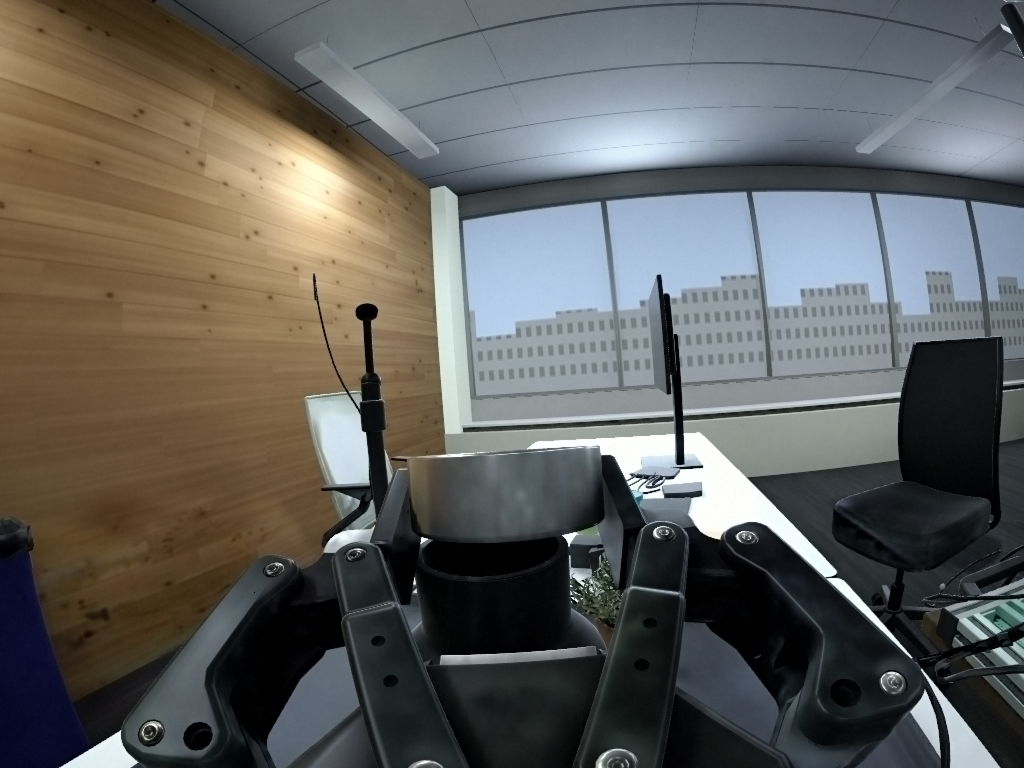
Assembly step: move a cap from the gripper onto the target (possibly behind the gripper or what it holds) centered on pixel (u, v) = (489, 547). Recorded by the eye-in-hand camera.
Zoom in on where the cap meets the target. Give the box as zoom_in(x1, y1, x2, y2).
zoom_in(410, 390, 770, 750)
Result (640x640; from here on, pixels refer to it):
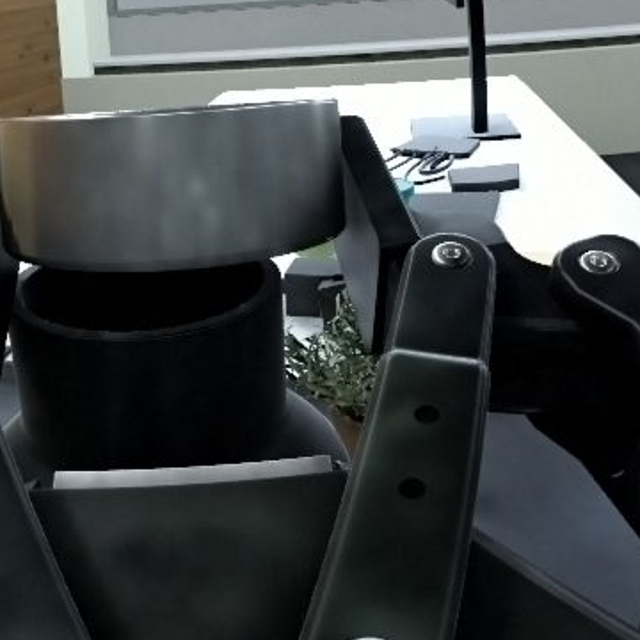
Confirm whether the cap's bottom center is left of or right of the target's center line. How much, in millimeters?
right, 6.2 mm
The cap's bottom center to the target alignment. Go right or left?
left
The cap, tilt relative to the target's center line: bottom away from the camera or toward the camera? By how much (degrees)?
toward, 10°
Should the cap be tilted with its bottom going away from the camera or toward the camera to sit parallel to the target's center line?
away
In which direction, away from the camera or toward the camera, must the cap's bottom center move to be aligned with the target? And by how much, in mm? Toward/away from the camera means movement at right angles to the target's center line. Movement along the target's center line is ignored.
away, 6.1 mm
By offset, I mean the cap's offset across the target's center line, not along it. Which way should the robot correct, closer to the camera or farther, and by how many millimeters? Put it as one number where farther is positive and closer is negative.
+6.1 mm
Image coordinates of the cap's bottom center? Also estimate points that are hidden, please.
(175, 242)
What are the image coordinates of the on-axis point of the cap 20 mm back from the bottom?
(167, 122)
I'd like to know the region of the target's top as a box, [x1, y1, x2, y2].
[4, 237, 282, 339]
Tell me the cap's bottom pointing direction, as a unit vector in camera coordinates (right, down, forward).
[0.07, 0.99, -0.15]
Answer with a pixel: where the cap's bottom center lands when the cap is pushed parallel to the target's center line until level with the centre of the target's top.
(179, 290)
